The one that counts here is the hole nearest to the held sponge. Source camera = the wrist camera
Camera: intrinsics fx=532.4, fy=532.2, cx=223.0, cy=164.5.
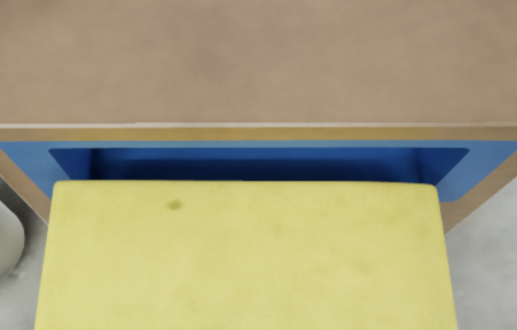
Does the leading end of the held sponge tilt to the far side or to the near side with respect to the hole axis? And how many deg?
Near side, 1 degree

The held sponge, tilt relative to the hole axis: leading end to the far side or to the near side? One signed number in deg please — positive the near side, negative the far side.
+1

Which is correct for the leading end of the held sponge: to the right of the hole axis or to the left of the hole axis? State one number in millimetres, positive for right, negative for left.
-2.6

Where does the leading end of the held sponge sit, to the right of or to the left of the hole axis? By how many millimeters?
Left, 2.6 mm

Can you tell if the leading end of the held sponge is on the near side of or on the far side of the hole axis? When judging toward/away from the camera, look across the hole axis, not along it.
Far side
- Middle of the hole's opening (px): (255, 175)
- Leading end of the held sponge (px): (243, 198)
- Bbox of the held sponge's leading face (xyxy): [54, 178, 437, 215]
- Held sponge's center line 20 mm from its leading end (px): (243, 300)
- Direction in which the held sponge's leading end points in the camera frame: [0.01, -0.92, 0.40]
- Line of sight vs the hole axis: 66 degrees
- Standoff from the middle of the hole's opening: 2.1 mm
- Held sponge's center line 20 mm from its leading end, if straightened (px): (244, 300)
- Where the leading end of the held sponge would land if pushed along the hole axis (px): (242, 188)
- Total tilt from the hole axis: 1 degree
